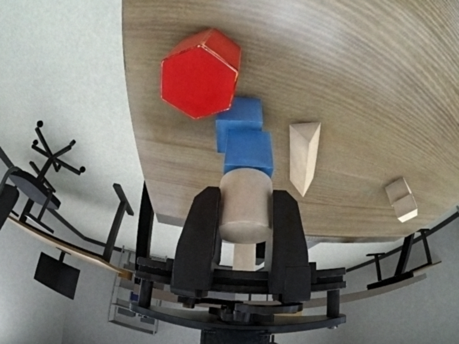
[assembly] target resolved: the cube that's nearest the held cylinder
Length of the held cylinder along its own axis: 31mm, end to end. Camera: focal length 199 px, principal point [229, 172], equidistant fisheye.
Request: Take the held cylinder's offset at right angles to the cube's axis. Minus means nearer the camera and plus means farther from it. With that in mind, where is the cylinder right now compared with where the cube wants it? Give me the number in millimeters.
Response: -2.0 mm
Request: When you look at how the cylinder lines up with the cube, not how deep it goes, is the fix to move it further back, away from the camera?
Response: Yes
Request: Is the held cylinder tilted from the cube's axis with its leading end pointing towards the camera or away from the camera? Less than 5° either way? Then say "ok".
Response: ok
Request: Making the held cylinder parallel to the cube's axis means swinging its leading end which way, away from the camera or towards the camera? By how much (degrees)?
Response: Towards, 2°
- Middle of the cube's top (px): [246, 181]
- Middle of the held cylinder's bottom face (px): [246, 184]
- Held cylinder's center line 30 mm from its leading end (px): [244, 233]
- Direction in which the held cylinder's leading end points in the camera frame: [0.08, -0.77, 0.64]
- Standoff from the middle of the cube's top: 3.1 mm
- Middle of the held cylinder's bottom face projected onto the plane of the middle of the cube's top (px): [246, 179]
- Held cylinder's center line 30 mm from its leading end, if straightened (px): [244, 234]
